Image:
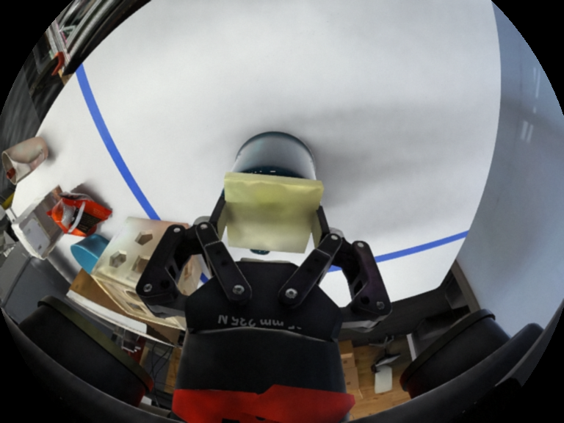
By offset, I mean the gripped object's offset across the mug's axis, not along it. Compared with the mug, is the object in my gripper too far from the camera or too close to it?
It's too close to the camera.

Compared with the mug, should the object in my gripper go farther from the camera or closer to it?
It should go farther from the camera.

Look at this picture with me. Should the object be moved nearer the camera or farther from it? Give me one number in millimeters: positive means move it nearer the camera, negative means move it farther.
-4 mm
